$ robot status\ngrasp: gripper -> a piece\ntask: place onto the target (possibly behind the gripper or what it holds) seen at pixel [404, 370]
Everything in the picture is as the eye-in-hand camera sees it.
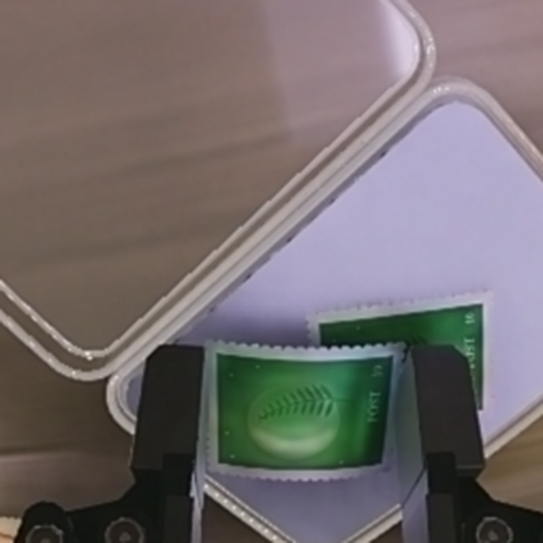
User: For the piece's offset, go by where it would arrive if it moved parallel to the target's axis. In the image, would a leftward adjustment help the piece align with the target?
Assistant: No
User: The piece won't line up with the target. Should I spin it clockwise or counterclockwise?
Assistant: Spin it 7.6° counterclockwise.
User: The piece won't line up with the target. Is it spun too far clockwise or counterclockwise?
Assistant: It's spun 7.6° too far clockwise.
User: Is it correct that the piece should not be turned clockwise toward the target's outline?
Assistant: Yes
